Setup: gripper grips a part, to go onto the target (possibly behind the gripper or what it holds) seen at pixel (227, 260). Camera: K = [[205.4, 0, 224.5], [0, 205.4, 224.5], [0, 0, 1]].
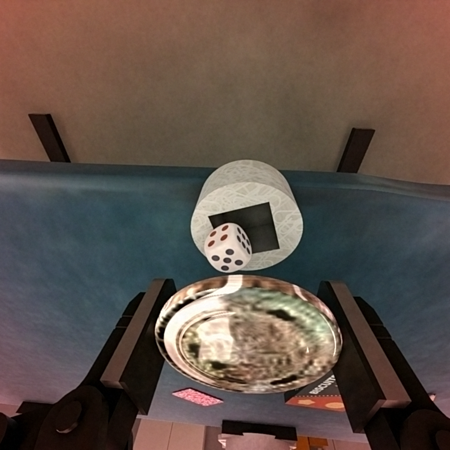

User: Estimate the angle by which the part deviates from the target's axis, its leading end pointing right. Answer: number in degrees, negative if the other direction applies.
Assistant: 1

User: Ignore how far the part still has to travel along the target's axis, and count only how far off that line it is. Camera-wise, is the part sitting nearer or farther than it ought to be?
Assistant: farther

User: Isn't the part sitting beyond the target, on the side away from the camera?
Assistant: Yes

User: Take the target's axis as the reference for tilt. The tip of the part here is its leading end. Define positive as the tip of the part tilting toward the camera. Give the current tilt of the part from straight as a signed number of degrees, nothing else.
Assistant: -6

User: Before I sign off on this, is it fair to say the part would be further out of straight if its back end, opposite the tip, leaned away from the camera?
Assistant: No
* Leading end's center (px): (244, 340)
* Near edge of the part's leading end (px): (250, 275)
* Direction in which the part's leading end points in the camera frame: [0.08, -0.50, 0.86]
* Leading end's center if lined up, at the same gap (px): (221, 332)
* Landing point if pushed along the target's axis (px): (244, 268)
